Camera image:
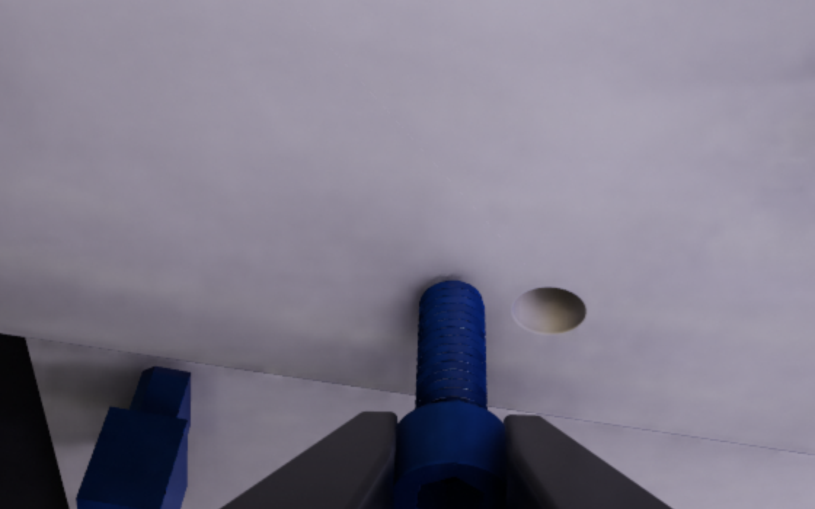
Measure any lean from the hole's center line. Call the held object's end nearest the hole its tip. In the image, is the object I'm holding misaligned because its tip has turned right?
No

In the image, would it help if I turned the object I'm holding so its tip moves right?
Yes

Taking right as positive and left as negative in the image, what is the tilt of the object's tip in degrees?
-4°

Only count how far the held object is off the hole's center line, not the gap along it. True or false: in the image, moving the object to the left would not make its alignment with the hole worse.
False

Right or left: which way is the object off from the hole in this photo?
It's off to the left.

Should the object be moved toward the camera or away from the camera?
away from the camera

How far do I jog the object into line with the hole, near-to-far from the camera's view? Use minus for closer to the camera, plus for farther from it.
+2.7 mm

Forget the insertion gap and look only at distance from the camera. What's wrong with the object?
Too close to the camera.

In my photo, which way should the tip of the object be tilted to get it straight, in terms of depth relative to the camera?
Toward the camera

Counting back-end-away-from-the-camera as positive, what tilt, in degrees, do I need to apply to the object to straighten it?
5 degrees

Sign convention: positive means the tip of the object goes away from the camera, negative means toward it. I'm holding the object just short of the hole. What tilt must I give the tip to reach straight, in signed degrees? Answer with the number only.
-5
